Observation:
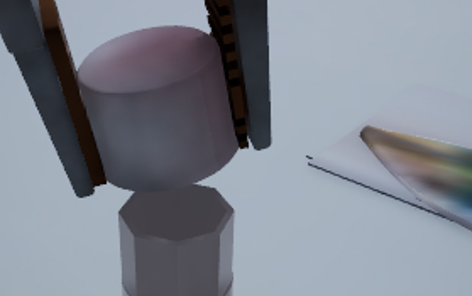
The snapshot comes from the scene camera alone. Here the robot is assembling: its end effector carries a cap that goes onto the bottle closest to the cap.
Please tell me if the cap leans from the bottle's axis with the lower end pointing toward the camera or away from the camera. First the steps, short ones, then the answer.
Lower end at (168, 148)
20 mm back along its center line: (148, 66)
If it were straight, that would be at (166, 63)
The difference has a component of 1.4 px toward the camera
At about 2.04 px/mm, that's 1.4 / 2.04 = 0.7 mm
Its tail end leans asin(0.7 / 20) = 2° that way, so its lower end points away from the camera
Answer: Away
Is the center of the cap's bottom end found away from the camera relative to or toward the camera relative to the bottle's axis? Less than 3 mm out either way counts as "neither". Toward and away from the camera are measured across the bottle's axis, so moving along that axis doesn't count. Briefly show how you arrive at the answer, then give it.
Lower end at (168, 148), bottle at (176, 211)
Gap along the axis ≈ 8.4 mm
Pushed straight on, it lands at (168, 181)
Its miss has a component of 30.2 px away from the camera
Scale that way ≈ 2.54 px/mm
Offset = 30.2 / 2.54 = 11.9 mm
Answer: Away
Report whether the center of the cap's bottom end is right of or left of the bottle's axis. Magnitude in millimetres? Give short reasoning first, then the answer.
Lower end at (168, 148), bottle at (176, 211)
Gap along the axis ≈ 8.4 mm
Pushed straight on, it lands at (168, 181)
Its miss has a component of 7.4 px left
Scale that way ≈ 4.6 px/mm
Offset = 7.4 / 4.6 = 1.6 mm
Answer: Left, 1.6 mm
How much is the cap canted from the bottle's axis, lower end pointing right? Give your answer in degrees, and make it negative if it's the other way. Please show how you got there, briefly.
Lower end at (168, 148)
20 mm back along its center line: (148, 66)
If it were straight, that would be at (166, 63)
The difference has a component of 18.0 px left
At about 4.92 px/mm, that's 18.0 / 4.92 = 3.7 mm
Its tail end leans asin(3.7 / 20) = 11° that way, so its lower end points right
Answer: 11
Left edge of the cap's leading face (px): (97, 160)
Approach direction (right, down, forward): [0.00, 0.83, 0.56]
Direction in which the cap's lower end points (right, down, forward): [0.19, 0.79, 0.58]
